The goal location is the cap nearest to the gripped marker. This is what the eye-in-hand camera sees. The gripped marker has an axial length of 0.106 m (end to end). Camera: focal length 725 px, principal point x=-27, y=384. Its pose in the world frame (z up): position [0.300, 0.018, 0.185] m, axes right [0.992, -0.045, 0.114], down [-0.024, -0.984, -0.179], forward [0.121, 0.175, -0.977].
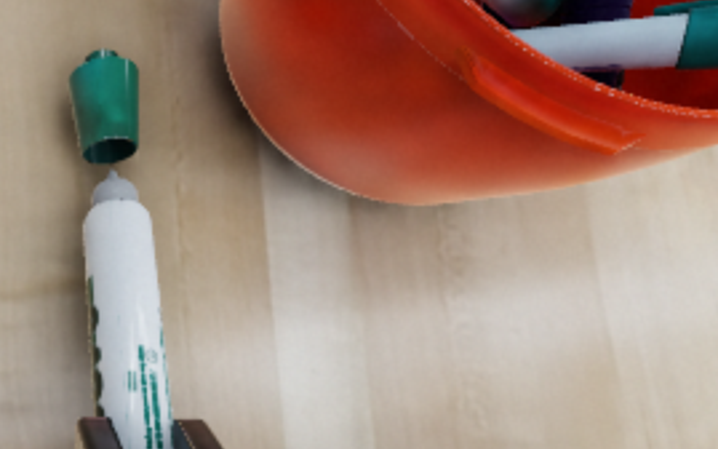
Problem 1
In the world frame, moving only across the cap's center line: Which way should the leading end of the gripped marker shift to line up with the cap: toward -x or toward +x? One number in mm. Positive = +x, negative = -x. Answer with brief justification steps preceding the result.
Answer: Move to the right ≈ -0.2 mm, along [0.94, 0.01, 0.34]
Move away from the viewer ≈ -2.4 mm, along [0.34, 0.01, -0.94]
x: -0.2 × 0.94 + -2.4 × 0.34 = -1.0 mm
Final answer: -1.0

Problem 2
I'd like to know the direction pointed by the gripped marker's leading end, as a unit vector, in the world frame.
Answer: [0.07, 0.97, -0.21]

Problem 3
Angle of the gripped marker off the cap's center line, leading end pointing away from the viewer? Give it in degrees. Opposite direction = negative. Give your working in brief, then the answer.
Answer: If it were straight, the gripped marker would be seen about 65° from end-on
It's seen about 52° from end-on
Its back end leans 65 - 52 = 13° toward the viewer, so its leading end points away from the viewer
Final answer: 13

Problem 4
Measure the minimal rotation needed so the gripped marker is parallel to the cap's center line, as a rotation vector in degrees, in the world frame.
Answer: [12, 0, 5]

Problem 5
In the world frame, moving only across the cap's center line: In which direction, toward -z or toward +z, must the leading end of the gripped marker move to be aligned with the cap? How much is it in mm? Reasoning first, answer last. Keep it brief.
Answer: Move to the right ≈ -0.2 mm, along [0.94, 0.01, 0.34]
Move away from the viewer ≈ -2.4 mm, along [0.34, 0.01, -0.94]
z: -0.2 × 0.34 + -2.4 × -0.94 = 2.2 mm
Final answer: 2.2 mm +z
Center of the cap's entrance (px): x=109, y=151
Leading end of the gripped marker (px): x=112, y=171
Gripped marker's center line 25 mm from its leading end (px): x=118, y=249
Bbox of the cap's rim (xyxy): [83, 138, 136, 163]
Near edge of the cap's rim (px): x=108, y=139
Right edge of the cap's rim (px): x=136, y=147
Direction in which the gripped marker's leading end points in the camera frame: [0.01, -0.92, 0.39]
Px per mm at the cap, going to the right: 3.8
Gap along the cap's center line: 4.5 mm
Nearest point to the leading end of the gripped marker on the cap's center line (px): x=111, y=167
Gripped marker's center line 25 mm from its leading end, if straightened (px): x=120, y=259
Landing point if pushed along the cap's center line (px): x=110, y=155
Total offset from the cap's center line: 2.4 mm
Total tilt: 13°
